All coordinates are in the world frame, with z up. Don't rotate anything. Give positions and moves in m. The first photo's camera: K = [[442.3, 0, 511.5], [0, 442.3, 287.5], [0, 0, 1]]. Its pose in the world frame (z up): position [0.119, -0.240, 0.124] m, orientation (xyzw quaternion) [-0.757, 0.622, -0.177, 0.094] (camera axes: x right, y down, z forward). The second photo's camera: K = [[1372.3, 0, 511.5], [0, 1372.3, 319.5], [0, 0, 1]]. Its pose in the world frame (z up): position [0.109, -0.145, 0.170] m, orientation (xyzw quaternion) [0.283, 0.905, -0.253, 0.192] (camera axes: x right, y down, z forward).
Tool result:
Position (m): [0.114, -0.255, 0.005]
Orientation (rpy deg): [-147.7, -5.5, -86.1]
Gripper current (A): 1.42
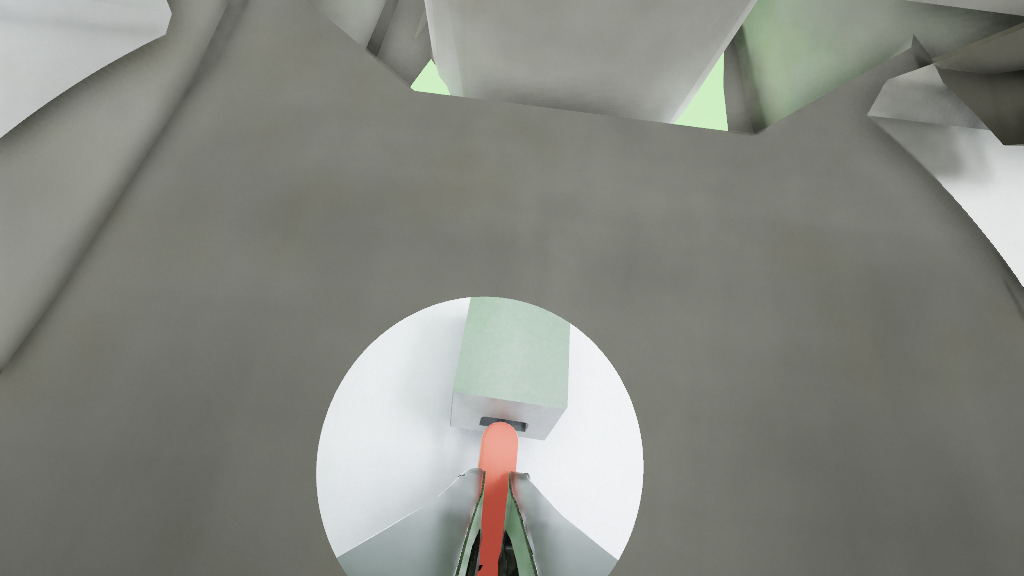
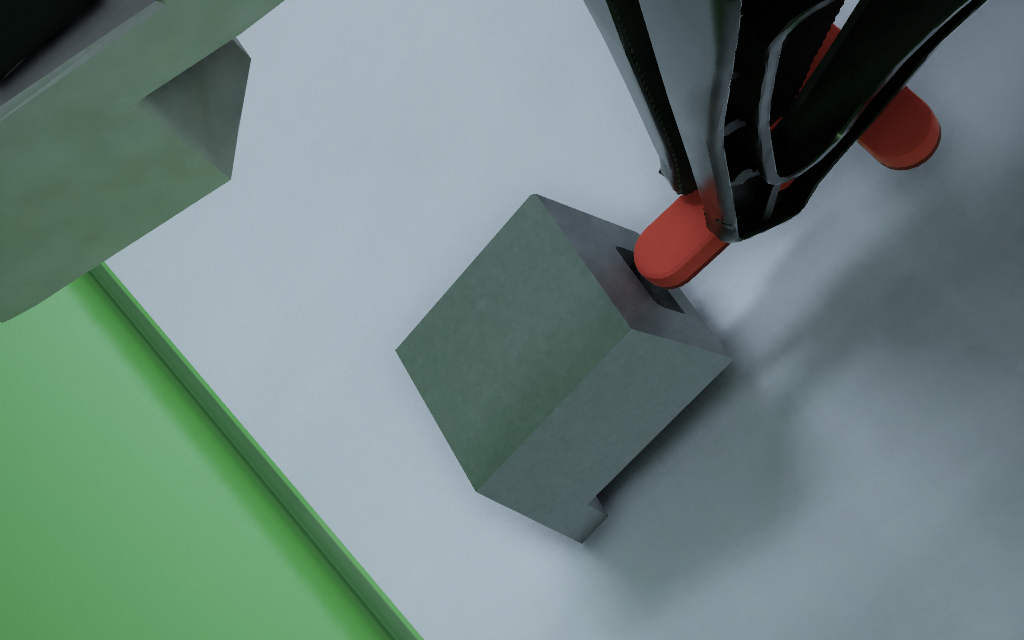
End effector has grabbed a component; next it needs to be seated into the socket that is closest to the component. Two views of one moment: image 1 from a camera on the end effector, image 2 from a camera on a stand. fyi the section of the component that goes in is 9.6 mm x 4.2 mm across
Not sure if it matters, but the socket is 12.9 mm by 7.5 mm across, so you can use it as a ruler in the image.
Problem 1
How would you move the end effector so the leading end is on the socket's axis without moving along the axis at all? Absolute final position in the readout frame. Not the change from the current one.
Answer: [0.113, -0.256, 0.002]
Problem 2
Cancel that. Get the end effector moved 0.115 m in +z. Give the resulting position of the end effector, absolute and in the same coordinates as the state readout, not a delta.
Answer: [0.114, -0.255, 0.120]
